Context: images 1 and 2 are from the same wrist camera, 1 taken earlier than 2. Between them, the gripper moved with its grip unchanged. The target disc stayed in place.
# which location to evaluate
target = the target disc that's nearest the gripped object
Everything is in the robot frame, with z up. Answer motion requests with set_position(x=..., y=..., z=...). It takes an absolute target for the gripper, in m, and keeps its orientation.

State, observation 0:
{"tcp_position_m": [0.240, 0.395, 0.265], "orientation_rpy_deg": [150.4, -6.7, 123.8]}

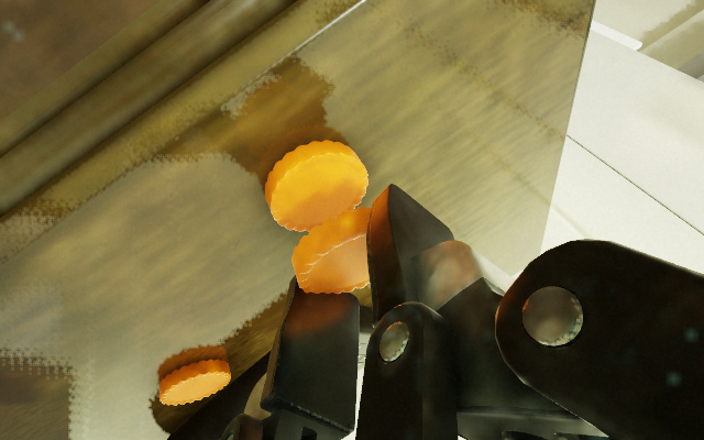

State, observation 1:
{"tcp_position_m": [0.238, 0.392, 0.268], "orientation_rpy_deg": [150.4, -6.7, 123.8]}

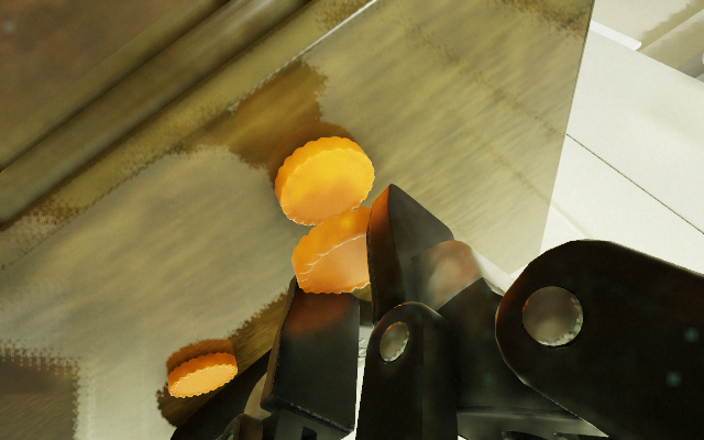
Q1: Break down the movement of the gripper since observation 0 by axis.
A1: [-0.002, -0.003, 0.003]
